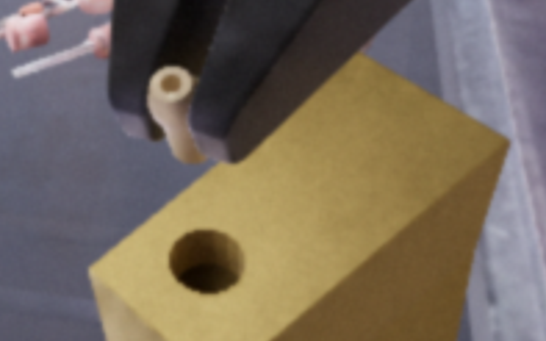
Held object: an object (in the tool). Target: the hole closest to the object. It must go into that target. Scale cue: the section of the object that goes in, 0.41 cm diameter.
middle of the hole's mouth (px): (206, 260)
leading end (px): (193, 148)
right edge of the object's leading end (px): (214, 146)
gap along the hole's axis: 25.9 mm
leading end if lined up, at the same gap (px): (197, 145)
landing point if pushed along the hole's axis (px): (203, 263)
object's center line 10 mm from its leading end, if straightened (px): (188, 92)
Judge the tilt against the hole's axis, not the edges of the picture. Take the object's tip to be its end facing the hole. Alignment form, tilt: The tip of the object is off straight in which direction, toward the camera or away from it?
The tip is off straight by 10° away from the camera.
